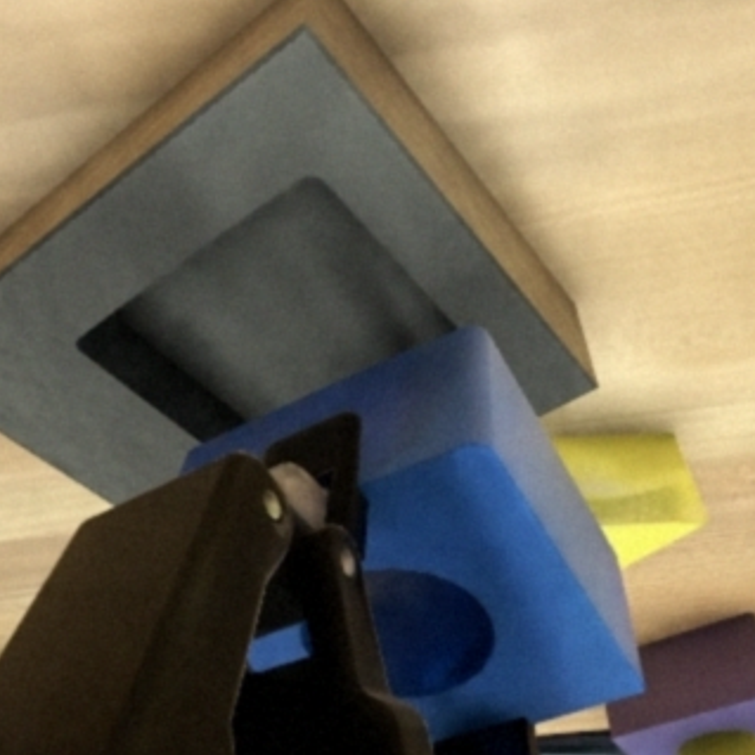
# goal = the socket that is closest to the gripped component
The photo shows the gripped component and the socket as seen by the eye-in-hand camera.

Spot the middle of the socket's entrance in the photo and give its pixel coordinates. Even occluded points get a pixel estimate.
(296, 366)
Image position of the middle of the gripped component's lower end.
(406, 505)
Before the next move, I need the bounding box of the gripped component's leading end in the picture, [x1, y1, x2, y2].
[180, 315, 619, 645]
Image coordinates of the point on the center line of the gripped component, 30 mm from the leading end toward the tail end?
(399, 606)
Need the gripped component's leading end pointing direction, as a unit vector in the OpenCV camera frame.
[0.05, -0.55, 0.83]
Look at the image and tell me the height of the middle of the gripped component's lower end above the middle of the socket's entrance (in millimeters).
35 mm
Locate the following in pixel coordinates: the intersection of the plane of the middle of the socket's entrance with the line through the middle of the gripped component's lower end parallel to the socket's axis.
(403, 402)
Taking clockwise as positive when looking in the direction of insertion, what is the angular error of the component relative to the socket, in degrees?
7.2°
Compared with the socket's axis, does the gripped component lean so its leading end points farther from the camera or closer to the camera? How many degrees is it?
farther, 7.9°
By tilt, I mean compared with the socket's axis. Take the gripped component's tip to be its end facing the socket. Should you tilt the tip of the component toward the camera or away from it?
toward
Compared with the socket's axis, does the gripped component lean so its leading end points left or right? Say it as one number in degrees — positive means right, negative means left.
+4.3
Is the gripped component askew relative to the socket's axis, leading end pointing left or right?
right
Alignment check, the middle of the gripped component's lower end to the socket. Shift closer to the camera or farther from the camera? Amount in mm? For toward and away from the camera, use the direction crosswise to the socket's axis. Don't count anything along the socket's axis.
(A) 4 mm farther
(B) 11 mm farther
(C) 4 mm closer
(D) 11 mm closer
D
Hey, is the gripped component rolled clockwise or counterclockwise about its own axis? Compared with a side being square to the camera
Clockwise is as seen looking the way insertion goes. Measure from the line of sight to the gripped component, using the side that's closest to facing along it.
counterclockwise
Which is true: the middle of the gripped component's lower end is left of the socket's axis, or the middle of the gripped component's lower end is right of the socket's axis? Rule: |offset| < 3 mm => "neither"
right
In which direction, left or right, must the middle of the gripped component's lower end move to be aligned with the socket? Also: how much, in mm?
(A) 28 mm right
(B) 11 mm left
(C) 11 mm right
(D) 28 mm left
D
